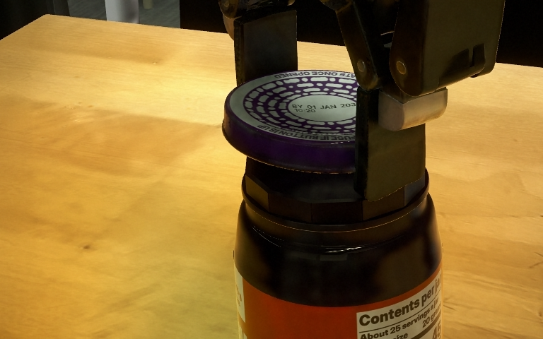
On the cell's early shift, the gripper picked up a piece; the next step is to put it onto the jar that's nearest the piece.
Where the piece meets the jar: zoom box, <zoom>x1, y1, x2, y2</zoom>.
<zoom>140, 0, 460, 320</zoom>
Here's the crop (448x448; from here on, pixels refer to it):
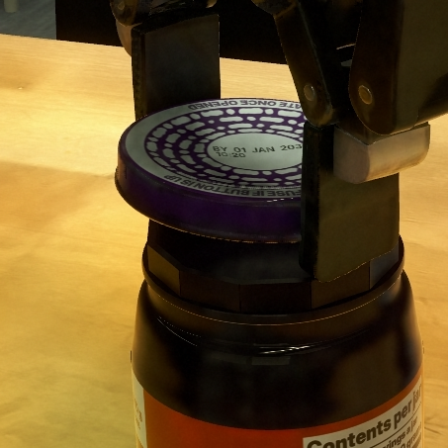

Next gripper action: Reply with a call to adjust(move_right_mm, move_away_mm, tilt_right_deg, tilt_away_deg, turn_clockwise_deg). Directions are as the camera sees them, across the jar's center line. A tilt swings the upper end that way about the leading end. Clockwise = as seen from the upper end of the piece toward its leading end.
adjust(3.2, -6.4, -5, -2, 0)

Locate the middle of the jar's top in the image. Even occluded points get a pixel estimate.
(271, 223)

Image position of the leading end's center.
(256, 183)

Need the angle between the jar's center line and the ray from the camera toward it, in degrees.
63

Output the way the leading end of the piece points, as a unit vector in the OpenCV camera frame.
[-0.03, 0.90, 0.43]

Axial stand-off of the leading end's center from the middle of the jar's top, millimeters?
7.5 mm

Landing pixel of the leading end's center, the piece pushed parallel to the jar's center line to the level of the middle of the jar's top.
(257, 211)

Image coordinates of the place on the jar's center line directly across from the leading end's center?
(270, 194)
